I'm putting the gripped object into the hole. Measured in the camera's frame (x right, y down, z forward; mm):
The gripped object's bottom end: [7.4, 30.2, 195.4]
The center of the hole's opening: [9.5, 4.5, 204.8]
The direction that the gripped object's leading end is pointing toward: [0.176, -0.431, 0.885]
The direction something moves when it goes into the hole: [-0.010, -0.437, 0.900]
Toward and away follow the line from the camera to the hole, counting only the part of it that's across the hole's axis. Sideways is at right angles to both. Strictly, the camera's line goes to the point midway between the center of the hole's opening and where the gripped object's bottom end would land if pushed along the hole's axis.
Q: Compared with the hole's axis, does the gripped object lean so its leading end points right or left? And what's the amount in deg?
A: right, 11°

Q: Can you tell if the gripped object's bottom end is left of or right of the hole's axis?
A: left

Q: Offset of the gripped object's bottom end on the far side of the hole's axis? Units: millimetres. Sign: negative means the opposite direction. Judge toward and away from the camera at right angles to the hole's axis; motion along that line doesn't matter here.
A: 18.6
